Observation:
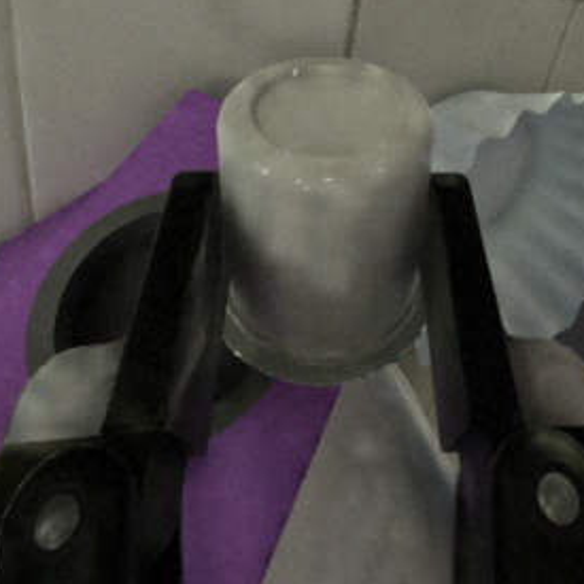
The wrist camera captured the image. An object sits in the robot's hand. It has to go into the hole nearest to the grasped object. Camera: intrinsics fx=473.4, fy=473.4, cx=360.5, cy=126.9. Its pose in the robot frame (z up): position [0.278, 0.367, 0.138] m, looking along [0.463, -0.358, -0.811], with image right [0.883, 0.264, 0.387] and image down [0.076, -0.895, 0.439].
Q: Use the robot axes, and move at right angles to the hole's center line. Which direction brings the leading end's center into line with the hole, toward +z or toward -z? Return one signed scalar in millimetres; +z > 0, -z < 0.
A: -9
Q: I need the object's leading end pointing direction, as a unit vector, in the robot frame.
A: [0.28, -0.94, -0.18]
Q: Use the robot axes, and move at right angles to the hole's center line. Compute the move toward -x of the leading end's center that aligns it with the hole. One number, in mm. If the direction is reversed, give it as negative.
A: 33
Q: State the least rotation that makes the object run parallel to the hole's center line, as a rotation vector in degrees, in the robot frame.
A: [15, 4, 1]
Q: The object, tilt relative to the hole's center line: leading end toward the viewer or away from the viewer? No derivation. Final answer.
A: Toward
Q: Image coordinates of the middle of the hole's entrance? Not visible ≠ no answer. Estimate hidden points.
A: (171, 302)
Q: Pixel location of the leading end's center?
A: (323, 270)
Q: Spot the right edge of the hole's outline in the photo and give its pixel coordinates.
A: (276, 279)
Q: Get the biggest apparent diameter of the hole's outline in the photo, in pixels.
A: 240
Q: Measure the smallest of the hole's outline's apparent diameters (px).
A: 198
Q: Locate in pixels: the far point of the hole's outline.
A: (166, 209)
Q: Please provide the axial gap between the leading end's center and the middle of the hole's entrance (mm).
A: 19
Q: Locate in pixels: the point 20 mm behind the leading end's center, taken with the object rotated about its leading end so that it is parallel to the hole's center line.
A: (333, 233)
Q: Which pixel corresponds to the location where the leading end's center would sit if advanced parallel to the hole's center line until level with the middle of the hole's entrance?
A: (317, 296)
